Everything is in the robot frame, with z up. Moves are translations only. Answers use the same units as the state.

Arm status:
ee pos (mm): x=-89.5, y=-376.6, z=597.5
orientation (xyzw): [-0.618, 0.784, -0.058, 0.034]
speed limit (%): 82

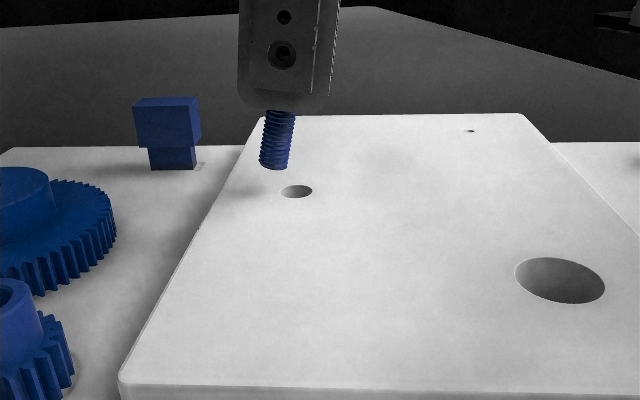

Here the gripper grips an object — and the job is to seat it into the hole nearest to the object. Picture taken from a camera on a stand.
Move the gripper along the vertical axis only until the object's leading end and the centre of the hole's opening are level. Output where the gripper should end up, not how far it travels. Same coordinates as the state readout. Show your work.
Now at x=-89.5, y=-376.6, z=597.5
Move by x=0.0, y=0.0, z=-8.2
x: -89.5 + 0.0 = -89.5
y: -376.6 + 0.0 = -376.6
z: 597.5 - 8.2 = 589.3
Answer: x=-89.5, y=-376.6, z=589.3
